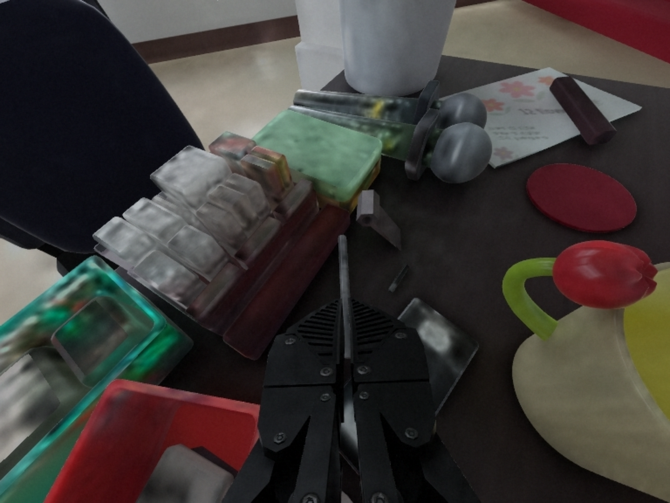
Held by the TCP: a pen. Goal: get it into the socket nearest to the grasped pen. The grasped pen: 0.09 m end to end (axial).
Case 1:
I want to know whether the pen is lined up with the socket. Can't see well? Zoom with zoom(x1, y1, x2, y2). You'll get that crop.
zoom(300, 180, 400, 280)
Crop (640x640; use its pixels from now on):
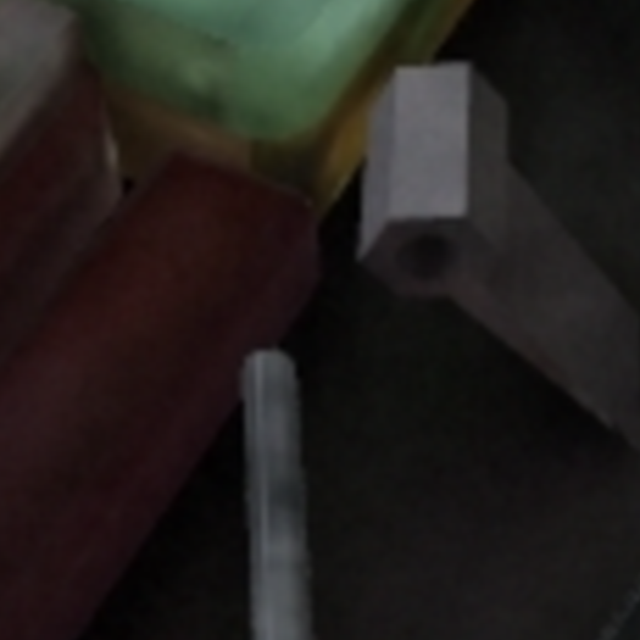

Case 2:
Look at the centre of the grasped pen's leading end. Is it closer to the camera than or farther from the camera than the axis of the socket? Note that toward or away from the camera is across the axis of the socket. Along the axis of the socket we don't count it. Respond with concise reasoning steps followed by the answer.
Leading end at (268, 362), socket at (431, 258)
Gap along the axis ≈ 12.1 mm
Pushed straight in, it lands at (276, 285)
Its miss has a component of 36.5 px farther from the camera
Scale that way ≈ 4.91 px/mm
Offset = 36.5 / 4.91 = 7.4 mm
So: farther

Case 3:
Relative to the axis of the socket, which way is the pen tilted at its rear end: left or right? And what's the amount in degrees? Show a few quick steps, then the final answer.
Leading end at (268, 362)
30 mm back along its center line: (279, 572)
If it were straight, that would be at (246, 575)
The difference has a component of 33.7 px right
At about 8.7 px/mm, that's 33.7 / 8.7 = 3.9 mm
Its rear end leans asin(3.9 / 30) = 7° that way, so its leading end points left
So: 7° right
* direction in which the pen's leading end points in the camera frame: [-0.03, -0.84, 0.55]
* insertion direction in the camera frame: [0.10, -0.85, 0.52]
